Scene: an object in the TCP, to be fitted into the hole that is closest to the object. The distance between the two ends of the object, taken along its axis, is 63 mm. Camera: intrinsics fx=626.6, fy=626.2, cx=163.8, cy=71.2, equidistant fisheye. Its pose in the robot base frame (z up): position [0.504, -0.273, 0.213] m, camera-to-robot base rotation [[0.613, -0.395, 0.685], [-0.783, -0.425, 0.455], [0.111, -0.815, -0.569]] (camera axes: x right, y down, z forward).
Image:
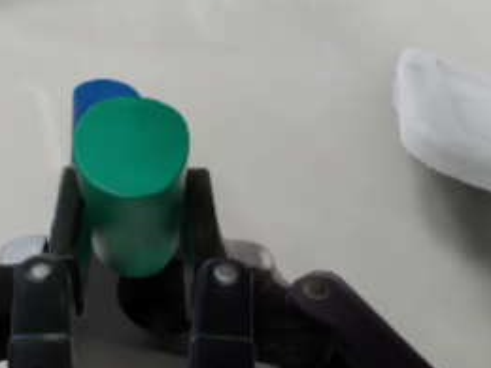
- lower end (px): x=135, y=236
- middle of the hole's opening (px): x=165, y=292
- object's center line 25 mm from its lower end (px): x=134, y=206
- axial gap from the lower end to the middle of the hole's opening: 22.0 mm
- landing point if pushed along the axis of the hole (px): x=130, y=276

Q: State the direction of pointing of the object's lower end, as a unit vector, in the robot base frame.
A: [0.32, 0.15, -0.94]

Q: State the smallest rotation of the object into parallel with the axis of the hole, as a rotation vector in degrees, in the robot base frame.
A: [-9, 18, 0]

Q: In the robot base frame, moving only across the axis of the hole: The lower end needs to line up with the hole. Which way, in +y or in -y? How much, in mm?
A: 12.9 mm -y

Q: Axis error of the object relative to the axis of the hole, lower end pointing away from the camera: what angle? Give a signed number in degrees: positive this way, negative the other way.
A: 20

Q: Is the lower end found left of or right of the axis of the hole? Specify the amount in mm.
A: 12.5 mm left

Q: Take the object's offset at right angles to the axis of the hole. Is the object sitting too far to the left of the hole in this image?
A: Yes

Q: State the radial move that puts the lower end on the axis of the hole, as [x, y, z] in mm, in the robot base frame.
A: [2.8, -12.9, 0.0]

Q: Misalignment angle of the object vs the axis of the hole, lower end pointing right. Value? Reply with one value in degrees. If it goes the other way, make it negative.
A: 2

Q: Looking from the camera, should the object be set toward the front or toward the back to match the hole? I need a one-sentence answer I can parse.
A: It should be set toward the front.
